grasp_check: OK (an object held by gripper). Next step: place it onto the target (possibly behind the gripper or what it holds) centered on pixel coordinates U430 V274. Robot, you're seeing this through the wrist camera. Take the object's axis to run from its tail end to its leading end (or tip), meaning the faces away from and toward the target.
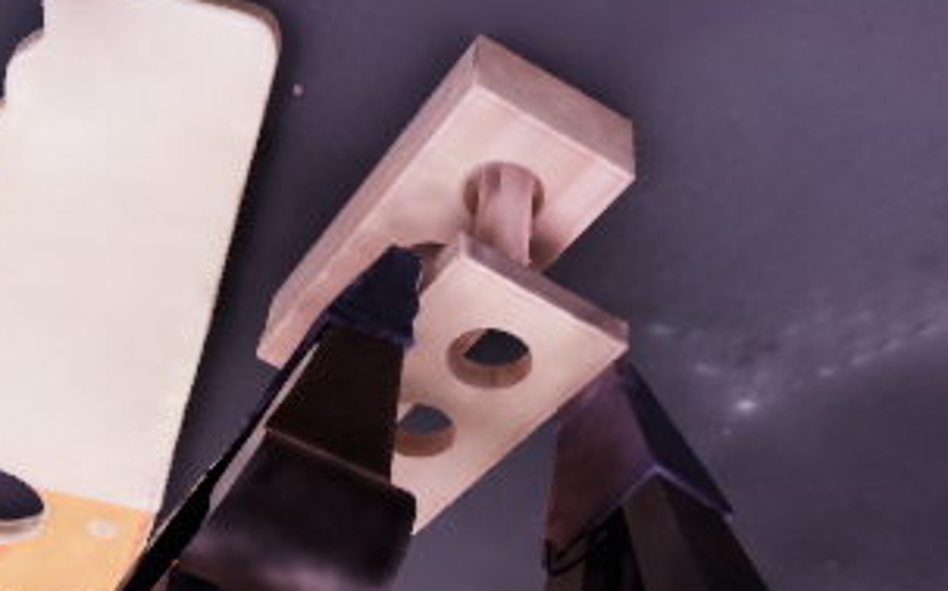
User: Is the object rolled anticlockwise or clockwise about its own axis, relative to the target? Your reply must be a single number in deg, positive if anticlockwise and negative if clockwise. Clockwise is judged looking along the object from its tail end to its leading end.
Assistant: -0.5

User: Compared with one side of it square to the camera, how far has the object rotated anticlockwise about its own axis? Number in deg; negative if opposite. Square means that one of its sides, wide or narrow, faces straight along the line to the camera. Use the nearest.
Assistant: -27.7

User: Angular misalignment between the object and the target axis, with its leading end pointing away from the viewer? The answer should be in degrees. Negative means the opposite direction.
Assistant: -0.9

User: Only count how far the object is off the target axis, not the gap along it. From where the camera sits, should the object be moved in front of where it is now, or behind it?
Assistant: in front

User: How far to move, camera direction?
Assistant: 9.1 mm toward the camera.

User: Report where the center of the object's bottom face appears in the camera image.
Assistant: x=413, y=408

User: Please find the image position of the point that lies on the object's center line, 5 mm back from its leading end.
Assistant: x=410, y=431

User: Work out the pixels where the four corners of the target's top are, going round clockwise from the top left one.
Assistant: x=475, y=80, x=638, y=177, x=394, y=427, x=253, y=357

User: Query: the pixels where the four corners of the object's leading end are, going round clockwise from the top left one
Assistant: x=462, y=229, x=627, y=323, x=376, y=546, x=233, y=479

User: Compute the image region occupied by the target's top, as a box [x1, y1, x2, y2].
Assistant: [253, 80, 638, 427]

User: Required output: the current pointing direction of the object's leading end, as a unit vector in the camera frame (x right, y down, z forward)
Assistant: [0.13, -0.69, 0.71]

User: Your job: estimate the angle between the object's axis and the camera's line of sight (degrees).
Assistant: 47.5

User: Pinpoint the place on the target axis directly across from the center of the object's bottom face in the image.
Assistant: x=418, y=367

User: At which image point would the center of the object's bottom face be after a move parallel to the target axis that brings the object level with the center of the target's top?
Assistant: x=425, y=315
